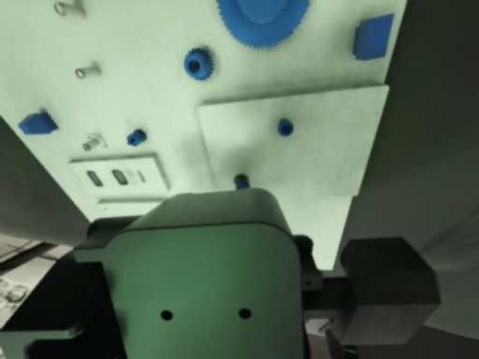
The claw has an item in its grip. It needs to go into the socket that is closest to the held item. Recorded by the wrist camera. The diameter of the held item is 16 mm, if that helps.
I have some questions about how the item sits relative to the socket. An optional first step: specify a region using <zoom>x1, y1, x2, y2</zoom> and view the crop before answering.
<zoom>190, 150, 290, 250</zoom>
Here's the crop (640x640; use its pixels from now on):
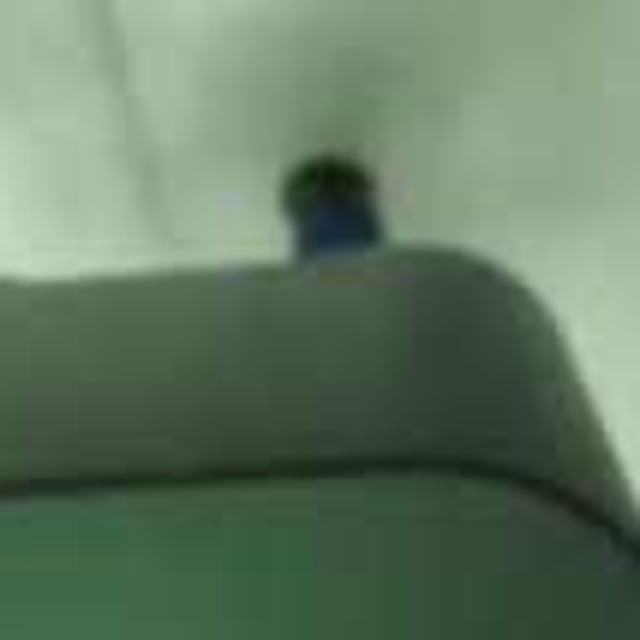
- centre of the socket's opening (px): [330, 200]
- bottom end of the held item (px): [338, 232]
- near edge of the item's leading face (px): [345, 196]
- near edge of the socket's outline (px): [338, 158]
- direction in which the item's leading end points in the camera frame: [0.02, -0.64, 0.77]
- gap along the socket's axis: 3.3 mm
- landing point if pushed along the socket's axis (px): [340, 220]
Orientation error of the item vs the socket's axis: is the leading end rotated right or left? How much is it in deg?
left, 7°
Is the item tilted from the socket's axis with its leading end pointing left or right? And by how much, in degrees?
left, 7°
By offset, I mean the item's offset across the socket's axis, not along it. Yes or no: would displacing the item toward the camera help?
Yes
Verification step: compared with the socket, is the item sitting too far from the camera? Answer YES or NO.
YES
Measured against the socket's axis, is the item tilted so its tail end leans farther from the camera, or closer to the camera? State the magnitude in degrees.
farther, 4°
